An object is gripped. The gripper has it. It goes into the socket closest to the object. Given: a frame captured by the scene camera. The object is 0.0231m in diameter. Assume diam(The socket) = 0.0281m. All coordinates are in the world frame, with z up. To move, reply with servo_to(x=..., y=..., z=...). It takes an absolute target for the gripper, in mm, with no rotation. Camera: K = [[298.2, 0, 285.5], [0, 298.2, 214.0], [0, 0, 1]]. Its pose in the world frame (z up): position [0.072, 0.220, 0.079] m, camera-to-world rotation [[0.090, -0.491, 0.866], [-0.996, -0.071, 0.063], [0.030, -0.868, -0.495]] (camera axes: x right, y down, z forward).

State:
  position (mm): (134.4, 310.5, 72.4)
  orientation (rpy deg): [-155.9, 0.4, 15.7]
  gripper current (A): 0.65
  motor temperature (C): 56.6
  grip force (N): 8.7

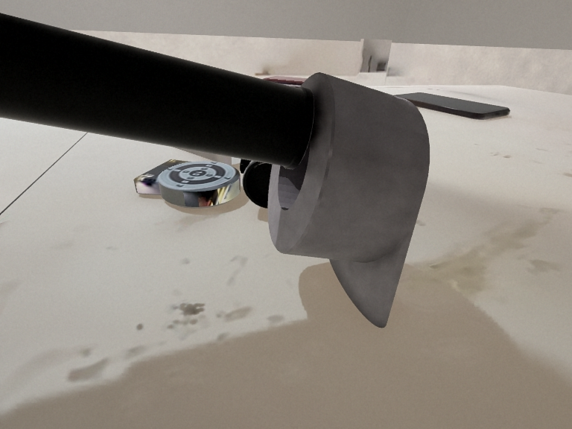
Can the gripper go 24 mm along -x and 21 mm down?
servo_to(x=110.4, y=310.5, z=51.4)
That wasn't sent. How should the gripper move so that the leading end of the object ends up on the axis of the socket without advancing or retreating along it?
servo_to(x=133.6, y=313.0, z=61.8)
